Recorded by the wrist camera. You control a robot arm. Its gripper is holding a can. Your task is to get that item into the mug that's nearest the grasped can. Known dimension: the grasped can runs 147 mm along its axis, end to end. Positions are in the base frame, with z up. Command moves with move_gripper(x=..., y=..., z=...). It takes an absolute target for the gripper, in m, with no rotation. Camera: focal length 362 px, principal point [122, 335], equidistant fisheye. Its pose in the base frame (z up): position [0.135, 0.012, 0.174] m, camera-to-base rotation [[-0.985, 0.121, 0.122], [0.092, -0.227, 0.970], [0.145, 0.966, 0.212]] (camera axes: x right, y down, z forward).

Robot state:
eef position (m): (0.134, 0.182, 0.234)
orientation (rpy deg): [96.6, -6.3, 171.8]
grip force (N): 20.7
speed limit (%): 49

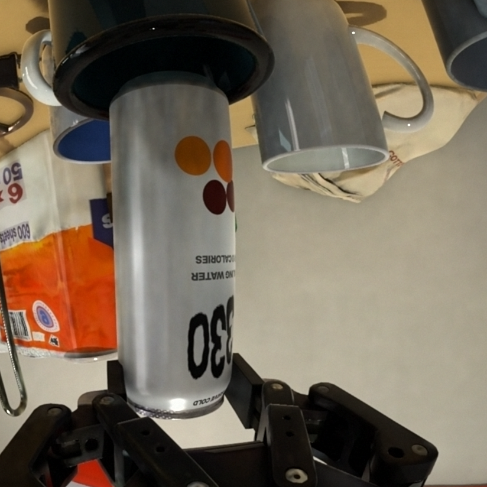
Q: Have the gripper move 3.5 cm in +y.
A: move_gripper(x=0.134, y=0.217, z=0.234)
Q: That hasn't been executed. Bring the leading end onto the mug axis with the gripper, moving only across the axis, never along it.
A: move_gripper(x=0.135, y=0.182, z=0.234)
